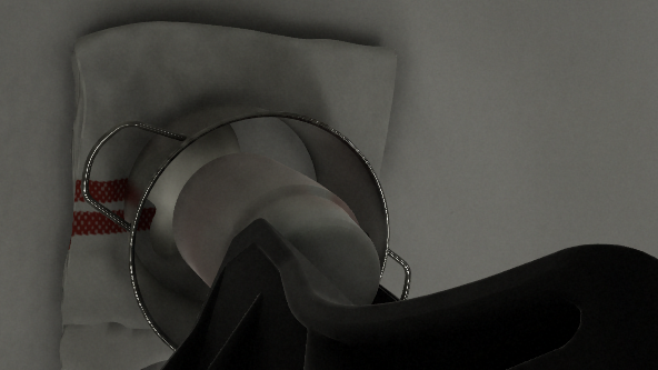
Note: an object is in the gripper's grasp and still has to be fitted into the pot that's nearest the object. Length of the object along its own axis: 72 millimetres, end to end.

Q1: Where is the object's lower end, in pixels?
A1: (240, 218)
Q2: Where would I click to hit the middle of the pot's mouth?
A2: (266, 246)
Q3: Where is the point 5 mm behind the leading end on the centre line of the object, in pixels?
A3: (243, 223)
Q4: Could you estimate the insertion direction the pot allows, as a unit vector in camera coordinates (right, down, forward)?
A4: [-0.30, -0.12, 0.95]
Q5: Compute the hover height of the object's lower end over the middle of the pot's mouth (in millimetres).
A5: 5.8 mm
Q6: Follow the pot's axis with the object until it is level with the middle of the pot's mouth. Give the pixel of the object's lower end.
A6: (236, 214)
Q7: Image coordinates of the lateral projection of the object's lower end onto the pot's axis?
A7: (271, 251)
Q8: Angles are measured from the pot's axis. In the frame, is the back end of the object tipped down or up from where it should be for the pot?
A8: down
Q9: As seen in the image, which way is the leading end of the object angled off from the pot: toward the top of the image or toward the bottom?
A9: top
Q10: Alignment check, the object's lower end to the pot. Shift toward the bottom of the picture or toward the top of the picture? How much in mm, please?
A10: down, 12.5 mm
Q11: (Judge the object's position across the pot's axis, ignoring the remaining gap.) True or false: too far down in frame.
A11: False
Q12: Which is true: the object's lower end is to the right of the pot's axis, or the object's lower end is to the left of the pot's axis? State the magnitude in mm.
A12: left, 10.8 mm
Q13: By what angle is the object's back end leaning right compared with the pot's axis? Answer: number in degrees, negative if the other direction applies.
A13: -1
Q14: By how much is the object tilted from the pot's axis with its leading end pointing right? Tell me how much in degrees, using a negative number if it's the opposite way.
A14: 1
